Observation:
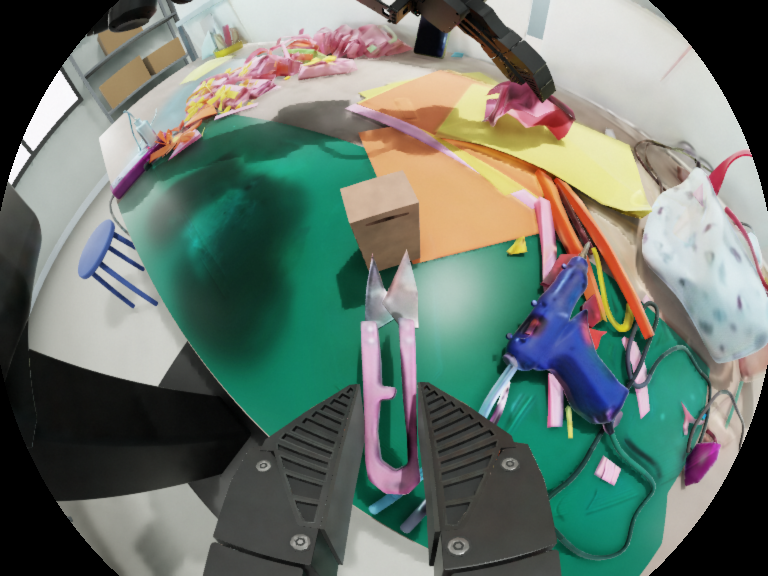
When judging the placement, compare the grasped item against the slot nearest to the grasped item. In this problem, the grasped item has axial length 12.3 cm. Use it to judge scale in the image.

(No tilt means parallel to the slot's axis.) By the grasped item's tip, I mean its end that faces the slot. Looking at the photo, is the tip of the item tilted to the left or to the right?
To the right.

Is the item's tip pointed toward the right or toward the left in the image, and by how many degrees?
Toward the right, 13°

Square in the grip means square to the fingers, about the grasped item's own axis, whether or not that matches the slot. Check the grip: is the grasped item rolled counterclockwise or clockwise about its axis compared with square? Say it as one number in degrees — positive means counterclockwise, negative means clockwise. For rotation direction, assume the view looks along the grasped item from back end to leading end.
6

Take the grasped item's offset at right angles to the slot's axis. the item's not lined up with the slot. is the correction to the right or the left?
to the right

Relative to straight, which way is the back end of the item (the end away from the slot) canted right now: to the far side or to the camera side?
Camera side

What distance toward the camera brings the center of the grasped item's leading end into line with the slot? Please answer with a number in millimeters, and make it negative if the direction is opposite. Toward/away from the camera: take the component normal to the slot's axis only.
-2.6

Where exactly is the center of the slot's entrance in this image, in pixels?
(387, 218)

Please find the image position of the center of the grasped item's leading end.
(389, 251)

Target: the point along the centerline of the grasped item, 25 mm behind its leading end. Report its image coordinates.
(391, 290)

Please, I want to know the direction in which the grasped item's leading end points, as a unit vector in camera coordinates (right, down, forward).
[-0.02, -0.87, 0.50]

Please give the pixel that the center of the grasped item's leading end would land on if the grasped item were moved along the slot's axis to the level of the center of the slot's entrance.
(378, 219)

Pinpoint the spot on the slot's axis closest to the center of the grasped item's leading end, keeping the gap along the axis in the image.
(399, 250)

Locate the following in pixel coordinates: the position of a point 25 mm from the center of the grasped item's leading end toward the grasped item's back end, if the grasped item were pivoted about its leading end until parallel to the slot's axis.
(403, 290)
